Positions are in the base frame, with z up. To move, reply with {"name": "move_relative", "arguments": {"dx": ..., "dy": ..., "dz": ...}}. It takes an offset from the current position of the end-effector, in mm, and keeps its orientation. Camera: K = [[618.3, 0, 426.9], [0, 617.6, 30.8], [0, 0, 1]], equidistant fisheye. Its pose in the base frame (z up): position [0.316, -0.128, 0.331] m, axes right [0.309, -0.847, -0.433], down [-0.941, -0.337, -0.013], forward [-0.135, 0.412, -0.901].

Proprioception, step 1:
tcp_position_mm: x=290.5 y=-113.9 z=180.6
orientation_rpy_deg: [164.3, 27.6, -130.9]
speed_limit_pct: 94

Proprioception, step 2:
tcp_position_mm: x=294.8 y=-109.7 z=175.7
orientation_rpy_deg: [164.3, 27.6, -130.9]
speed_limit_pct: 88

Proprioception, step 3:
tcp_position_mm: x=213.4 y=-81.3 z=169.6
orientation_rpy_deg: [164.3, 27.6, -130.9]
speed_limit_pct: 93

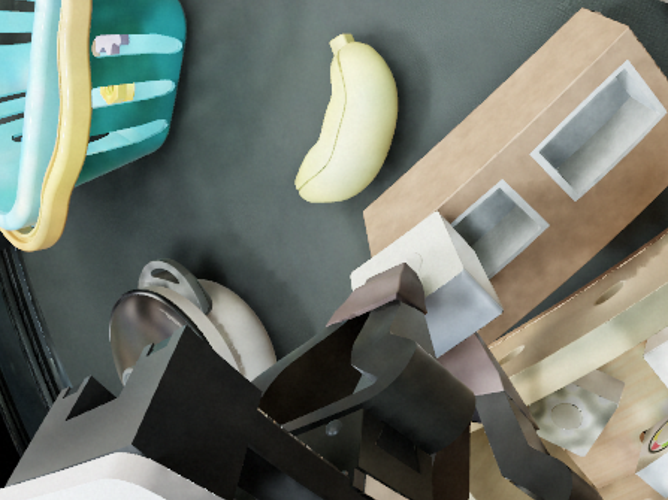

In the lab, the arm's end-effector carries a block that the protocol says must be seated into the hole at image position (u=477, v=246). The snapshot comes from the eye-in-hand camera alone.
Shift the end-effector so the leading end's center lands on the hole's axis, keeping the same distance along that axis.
{"name": "move_relative", "arguments": {"dx": 9.1, "dy": -17.1, "dz": -13.4}}

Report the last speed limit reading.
93%
